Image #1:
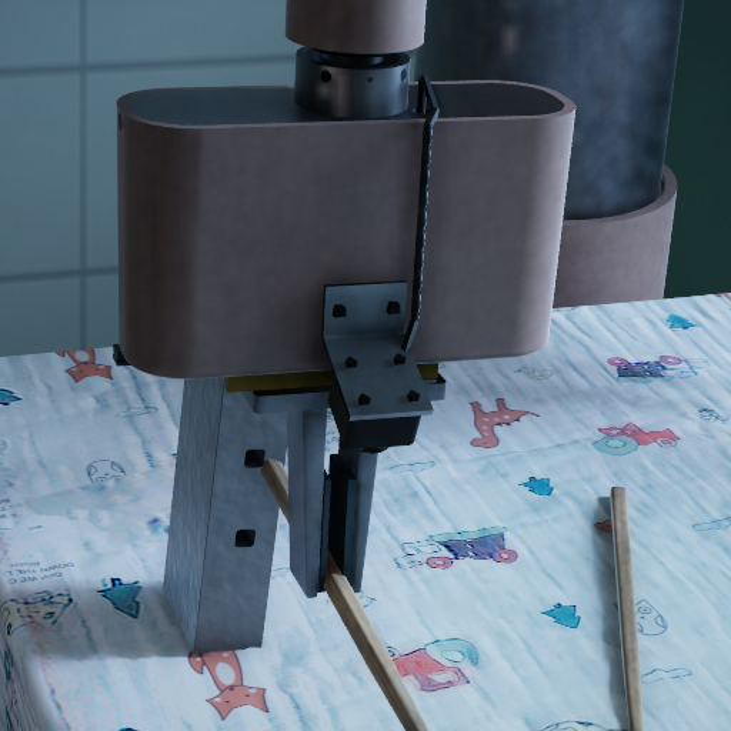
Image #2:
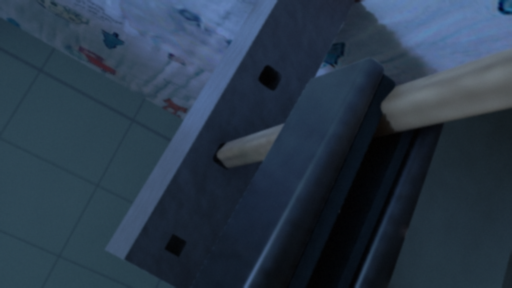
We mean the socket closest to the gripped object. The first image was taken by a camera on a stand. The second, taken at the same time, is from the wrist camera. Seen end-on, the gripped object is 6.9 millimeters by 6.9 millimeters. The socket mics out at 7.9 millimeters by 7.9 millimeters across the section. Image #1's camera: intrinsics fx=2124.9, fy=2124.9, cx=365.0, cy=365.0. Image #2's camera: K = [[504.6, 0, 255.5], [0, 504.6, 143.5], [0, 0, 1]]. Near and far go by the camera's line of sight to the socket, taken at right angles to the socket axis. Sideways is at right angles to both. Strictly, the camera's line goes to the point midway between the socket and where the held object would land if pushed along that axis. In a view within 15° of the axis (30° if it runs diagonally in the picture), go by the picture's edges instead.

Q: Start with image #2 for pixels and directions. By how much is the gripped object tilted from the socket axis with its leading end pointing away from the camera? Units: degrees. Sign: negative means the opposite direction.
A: -0.9
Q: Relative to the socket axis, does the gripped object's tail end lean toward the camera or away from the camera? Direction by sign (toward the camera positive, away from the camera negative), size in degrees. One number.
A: -0.9
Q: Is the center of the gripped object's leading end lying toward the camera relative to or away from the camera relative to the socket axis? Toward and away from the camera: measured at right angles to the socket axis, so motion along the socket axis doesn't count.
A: Toward
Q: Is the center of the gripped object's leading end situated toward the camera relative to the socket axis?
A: Yes
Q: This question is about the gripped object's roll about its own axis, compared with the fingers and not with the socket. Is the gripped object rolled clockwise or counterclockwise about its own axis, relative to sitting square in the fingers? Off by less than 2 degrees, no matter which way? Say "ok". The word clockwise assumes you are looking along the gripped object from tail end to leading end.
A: Clockwise
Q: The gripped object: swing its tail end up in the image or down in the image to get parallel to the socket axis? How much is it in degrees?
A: Up, 1.0 degrees
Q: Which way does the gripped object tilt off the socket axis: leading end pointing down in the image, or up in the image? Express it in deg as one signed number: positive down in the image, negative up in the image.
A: -1.0
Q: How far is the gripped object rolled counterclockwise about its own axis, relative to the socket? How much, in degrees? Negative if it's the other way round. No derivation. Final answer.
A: -15.4
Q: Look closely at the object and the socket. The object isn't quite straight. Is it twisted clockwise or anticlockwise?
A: clockwise
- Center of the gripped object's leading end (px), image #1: (269, 465)
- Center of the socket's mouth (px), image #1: (254, 458)
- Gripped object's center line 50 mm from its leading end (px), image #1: (306, 531)
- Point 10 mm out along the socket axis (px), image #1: (262, 470)
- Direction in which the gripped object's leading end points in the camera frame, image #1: [-0.30, -0.43, 0.85]
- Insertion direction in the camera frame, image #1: [-0.32, -0.43, 0.84]
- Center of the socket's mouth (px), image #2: (225, 156)
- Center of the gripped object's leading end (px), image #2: (226, 155)
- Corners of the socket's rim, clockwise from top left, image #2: (222, 141), (240, 153), (229, 172), (211, 160)
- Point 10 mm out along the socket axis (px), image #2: (236, 153)
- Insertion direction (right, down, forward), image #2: [-0.39, 0.13, 0.91]
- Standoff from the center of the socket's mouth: 10 mm
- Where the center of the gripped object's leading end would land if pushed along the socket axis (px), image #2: (216, 159)
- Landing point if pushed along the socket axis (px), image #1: (261, 452)
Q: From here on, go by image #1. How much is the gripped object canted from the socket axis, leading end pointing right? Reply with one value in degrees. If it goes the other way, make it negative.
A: 1.1
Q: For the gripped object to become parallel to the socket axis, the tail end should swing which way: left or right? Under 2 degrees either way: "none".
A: none
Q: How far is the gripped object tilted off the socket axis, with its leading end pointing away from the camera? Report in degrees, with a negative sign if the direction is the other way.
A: 0.7
